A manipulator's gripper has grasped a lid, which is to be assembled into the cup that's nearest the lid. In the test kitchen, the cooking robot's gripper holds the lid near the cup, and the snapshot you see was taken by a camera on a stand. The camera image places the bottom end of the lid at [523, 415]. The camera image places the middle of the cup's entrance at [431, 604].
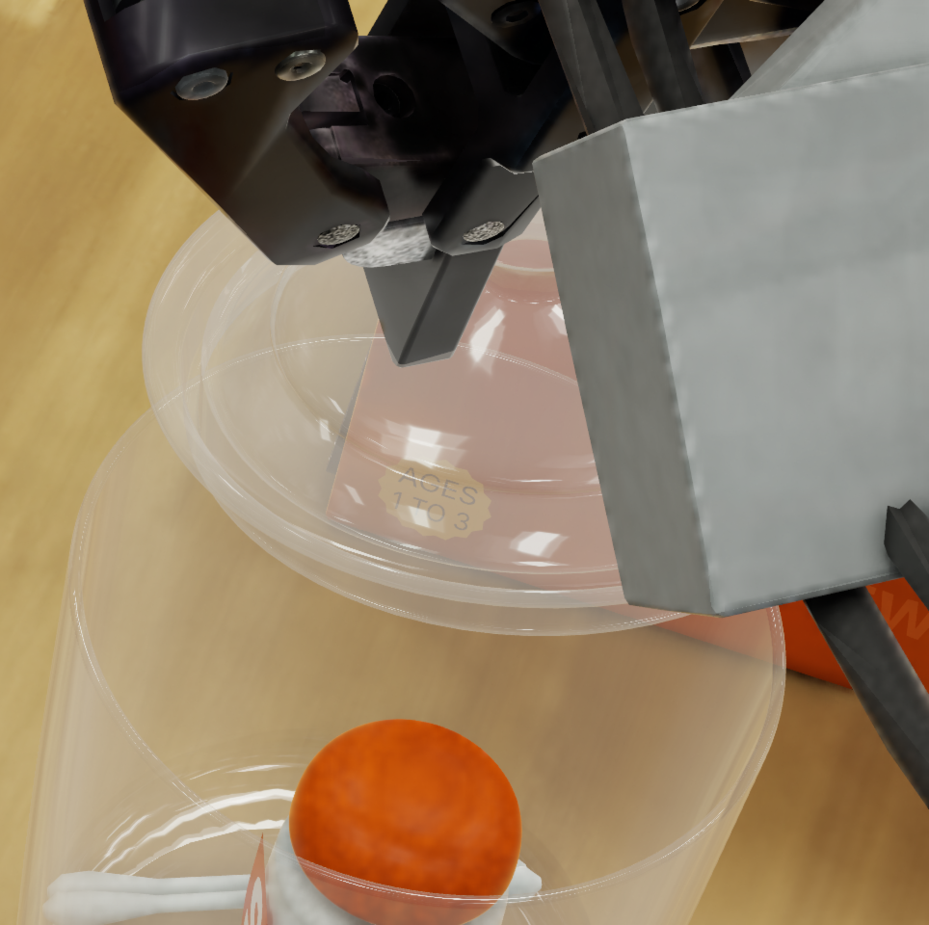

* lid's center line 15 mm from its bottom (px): [529, 318]
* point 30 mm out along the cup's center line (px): [479, 445]
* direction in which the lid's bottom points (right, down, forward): [-0.02, 0.78, 0.63]
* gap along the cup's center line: 14.5 mm
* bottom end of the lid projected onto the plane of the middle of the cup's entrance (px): [499, 491]
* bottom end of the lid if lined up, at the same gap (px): [454, 528]

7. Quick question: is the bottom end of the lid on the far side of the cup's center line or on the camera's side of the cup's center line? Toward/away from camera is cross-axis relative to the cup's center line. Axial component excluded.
far side

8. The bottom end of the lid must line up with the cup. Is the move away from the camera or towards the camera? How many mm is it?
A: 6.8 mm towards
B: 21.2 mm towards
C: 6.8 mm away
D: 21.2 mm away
B

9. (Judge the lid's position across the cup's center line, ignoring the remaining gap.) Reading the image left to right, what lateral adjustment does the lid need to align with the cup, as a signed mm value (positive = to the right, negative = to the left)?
-3.9 mm

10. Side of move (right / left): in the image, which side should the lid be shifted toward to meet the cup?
Left

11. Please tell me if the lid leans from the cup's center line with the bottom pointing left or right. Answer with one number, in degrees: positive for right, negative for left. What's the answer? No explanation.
11

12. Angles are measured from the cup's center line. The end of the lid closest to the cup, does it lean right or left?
It leans right.

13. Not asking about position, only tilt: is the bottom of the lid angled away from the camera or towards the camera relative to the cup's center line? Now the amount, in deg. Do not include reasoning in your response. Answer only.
towards, 8°

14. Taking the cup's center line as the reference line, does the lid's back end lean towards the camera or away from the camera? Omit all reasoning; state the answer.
away
